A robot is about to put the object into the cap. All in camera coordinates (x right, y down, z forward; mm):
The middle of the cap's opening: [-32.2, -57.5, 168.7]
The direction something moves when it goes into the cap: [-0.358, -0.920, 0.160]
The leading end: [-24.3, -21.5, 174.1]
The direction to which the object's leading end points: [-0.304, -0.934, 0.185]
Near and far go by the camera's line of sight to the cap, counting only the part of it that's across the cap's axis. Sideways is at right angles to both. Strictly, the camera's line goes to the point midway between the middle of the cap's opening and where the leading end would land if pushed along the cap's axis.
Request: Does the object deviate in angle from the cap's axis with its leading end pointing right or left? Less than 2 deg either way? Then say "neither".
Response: right
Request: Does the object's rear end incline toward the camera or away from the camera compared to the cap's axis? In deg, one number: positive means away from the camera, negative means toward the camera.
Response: -1
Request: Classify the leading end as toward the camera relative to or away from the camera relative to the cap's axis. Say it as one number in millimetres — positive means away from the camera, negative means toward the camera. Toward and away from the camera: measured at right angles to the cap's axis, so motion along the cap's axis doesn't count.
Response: 12
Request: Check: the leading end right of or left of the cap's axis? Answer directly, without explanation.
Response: left
